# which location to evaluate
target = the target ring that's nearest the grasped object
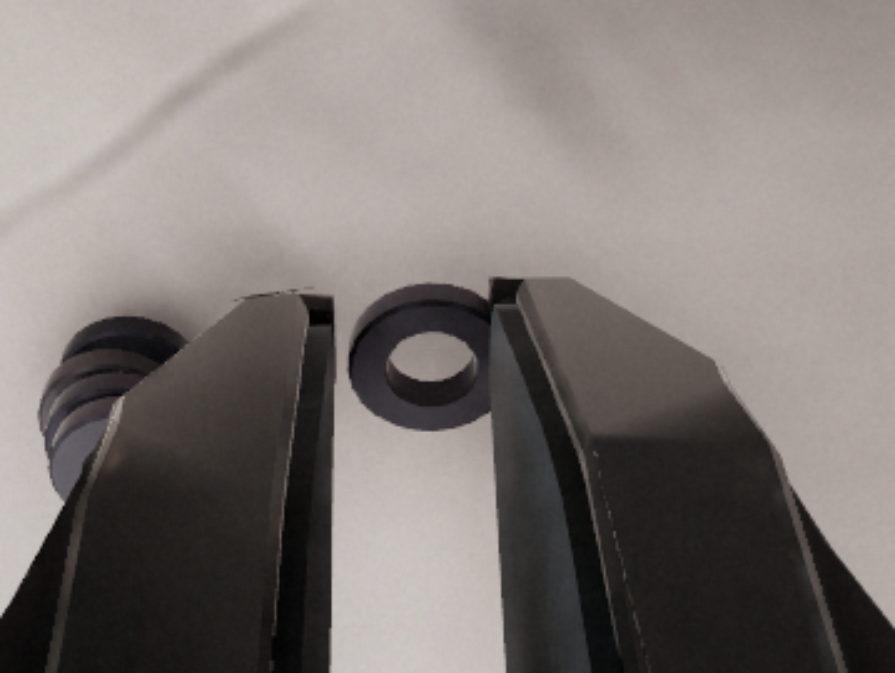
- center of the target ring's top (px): (125, 474)
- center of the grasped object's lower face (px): (430, 347)
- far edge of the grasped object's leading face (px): (423, 410)
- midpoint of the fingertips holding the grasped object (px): (431, 317)
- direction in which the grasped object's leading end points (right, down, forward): [-0.05, -0.60, 0.80]
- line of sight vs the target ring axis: 40°
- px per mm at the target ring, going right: 16.3
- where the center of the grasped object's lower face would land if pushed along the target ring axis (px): (428, 315)
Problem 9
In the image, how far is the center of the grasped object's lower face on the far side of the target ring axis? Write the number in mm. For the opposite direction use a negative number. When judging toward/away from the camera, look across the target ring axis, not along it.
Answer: -13.1
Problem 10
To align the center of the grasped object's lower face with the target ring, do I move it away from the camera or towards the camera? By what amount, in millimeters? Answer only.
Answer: away, 13.1 mm
